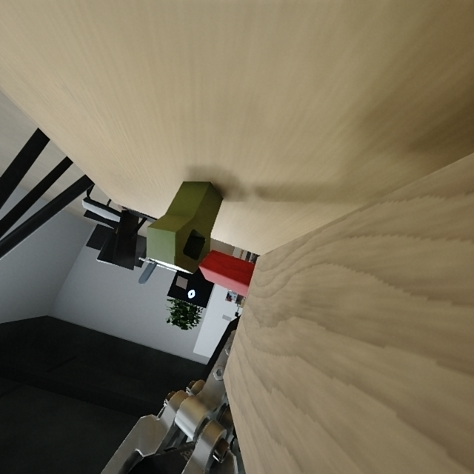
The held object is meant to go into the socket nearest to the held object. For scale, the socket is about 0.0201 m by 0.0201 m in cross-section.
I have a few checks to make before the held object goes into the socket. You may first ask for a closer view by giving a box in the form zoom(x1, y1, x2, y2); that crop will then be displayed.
zoom(170, 220, 280, 330)
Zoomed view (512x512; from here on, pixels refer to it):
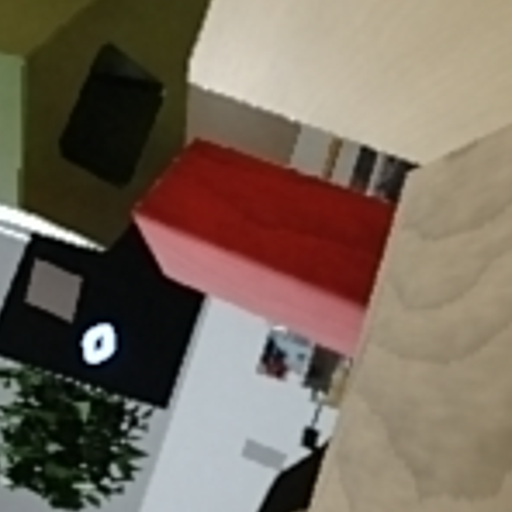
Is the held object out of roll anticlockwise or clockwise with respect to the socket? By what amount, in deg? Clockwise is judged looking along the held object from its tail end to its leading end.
clockwise, 22.4°
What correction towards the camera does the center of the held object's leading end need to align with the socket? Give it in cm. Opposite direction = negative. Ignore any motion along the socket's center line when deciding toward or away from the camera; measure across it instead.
0.66
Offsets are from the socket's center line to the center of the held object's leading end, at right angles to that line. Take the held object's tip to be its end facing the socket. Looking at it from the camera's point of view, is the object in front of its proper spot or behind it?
behind
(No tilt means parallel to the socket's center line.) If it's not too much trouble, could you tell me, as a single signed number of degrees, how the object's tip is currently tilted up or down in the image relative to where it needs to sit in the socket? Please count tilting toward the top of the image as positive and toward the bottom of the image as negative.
+5.4°
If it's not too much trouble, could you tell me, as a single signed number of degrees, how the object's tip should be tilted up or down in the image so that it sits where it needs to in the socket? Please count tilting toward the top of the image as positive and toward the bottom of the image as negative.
-5.4°
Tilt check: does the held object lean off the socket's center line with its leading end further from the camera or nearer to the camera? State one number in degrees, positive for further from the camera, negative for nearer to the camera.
2.0
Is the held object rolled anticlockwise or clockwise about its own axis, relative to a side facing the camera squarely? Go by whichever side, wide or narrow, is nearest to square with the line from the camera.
clockwise
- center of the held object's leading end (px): (177, 204)
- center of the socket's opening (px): (115, 117)
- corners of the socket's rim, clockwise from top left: (104, 37), (168, 87), (126, 192), (54, 152)
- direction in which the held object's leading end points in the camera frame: [-0.83, -0.23, 0.51]
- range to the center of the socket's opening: 16.1 cm
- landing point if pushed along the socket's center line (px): (122, 189)
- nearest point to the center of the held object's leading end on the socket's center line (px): (172, 129)
